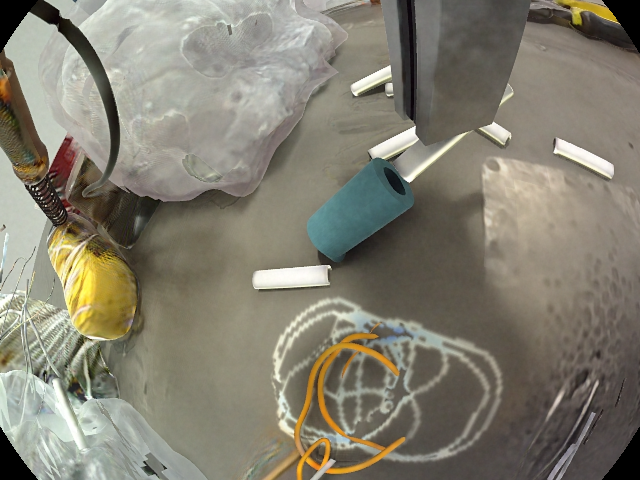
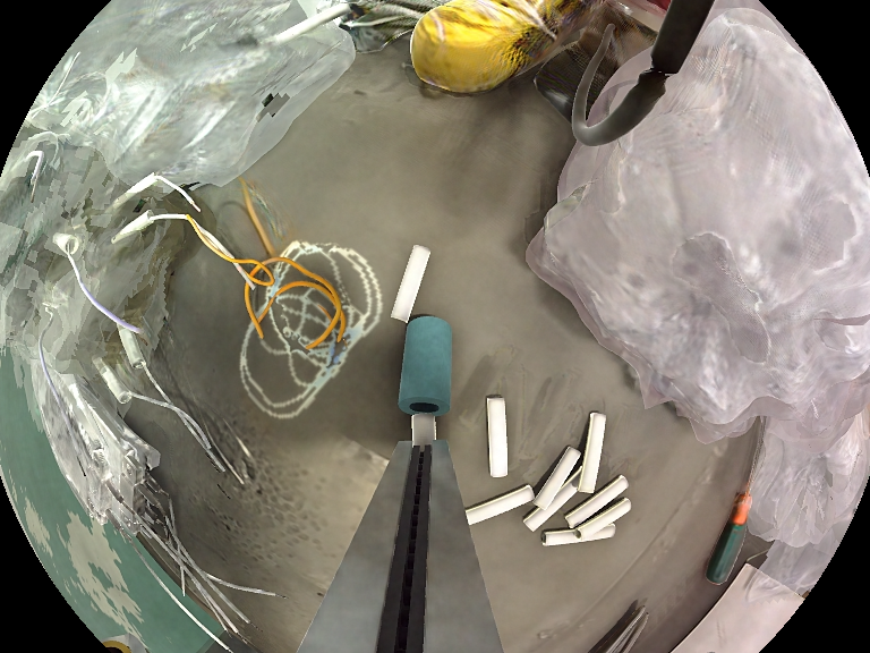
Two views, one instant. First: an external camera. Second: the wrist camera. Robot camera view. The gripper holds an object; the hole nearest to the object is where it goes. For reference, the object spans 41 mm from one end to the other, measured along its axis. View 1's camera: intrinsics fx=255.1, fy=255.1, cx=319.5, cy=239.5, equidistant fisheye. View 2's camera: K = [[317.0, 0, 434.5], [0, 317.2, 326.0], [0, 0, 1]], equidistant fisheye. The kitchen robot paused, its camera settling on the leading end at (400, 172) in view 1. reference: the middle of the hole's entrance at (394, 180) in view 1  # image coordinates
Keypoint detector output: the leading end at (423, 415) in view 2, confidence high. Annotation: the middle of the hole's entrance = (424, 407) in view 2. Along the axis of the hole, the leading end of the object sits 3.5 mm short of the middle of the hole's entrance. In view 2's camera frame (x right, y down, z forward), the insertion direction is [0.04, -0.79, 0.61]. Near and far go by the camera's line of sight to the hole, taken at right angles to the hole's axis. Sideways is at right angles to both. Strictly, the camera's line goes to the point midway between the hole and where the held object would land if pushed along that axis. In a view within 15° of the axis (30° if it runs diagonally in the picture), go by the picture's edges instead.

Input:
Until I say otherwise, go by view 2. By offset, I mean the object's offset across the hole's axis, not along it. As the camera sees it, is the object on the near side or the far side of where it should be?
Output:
the near side
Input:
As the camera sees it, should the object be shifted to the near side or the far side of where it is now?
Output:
the far side
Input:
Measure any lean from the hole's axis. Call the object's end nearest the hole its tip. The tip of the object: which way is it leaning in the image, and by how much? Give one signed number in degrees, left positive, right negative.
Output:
6°
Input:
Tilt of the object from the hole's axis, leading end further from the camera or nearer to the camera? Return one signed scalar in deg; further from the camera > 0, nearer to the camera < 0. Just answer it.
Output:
-6
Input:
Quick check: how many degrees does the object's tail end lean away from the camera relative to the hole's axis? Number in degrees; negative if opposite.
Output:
+6
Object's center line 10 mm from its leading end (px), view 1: (426, 151)
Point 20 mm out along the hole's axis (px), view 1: (446, 139)
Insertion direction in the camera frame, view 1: [-0.58, 0.47, 0.67]
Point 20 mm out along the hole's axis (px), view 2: (420, 462)
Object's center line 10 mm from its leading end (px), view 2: (424, 443)
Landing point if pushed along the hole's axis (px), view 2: (423, 405)
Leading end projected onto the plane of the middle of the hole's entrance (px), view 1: (391, 179)
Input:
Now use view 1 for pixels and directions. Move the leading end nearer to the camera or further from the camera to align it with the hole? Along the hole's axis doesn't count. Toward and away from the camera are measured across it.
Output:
Further
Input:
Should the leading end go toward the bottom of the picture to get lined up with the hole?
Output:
Yes
